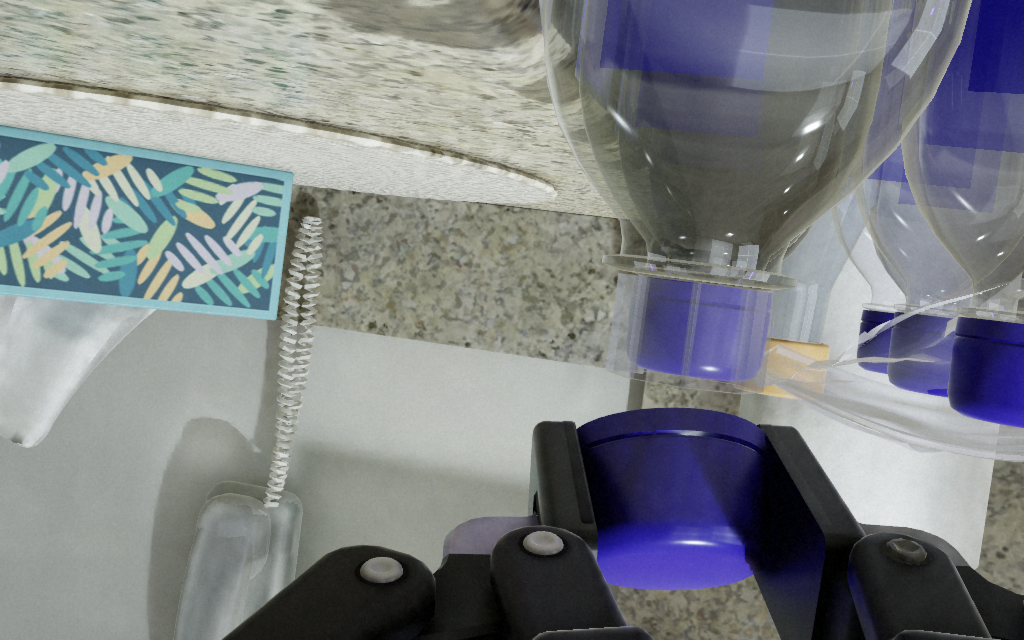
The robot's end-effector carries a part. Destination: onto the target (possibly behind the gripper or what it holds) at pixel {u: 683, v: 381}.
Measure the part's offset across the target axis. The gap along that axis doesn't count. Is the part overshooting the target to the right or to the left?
left
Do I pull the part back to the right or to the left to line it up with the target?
right
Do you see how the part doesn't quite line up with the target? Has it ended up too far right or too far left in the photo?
It's ended up too far left.
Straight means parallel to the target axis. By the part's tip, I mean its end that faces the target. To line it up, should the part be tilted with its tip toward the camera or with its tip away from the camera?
Tilt it 28° with its tip toward the camera.
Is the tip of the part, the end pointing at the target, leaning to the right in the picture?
No
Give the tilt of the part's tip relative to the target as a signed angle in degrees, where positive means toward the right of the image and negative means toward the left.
-10°
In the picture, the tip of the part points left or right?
left
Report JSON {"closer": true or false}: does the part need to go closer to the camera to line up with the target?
{"closer": false}
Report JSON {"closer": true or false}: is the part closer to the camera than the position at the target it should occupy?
{"closer": true}
